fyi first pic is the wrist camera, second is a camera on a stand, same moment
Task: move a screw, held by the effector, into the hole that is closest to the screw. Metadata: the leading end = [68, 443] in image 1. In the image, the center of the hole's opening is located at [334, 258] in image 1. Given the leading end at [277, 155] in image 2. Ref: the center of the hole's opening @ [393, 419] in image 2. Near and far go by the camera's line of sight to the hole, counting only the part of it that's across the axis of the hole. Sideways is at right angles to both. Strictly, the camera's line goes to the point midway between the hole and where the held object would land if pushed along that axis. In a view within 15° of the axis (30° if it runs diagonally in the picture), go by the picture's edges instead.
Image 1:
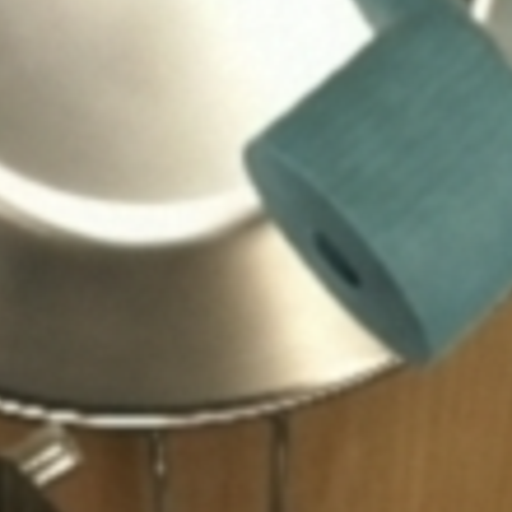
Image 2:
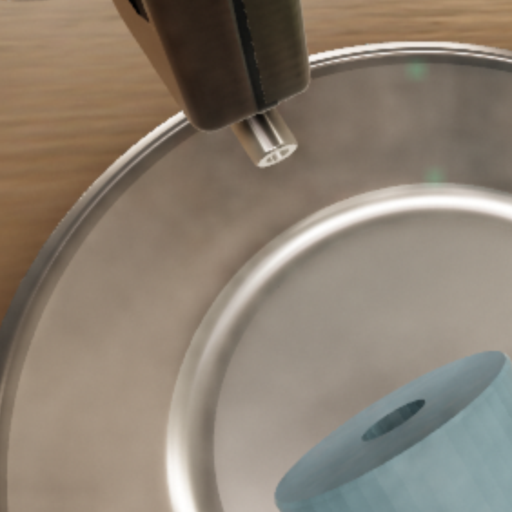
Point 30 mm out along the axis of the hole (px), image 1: [121, 434]
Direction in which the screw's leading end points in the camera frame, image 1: [0.83, -0.56, -0.06]
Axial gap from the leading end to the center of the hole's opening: 34.9 mm
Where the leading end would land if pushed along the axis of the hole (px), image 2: [421, 401]
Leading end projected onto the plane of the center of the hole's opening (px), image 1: [322, 234]
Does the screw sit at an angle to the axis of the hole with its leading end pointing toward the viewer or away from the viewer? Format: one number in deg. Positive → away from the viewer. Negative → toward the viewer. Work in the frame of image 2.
-9.4
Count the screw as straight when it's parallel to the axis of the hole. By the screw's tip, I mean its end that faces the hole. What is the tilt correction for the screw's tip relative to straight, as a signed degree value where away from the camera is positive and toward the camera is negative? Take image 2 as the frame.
+9.4°
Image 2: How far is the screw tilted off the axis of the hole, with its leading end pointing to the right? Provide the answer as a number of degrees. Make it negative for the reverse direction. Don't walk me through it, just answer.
1.8
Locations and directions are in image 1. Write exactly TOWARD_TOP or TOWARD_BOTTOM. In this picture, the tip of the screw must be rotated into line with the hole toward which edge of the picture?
TOWARD_TOP
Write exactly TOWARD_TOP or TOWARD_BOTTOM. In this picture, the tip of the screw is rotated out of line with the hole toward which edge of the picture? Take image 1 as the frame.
TOWARD_BOTTOM
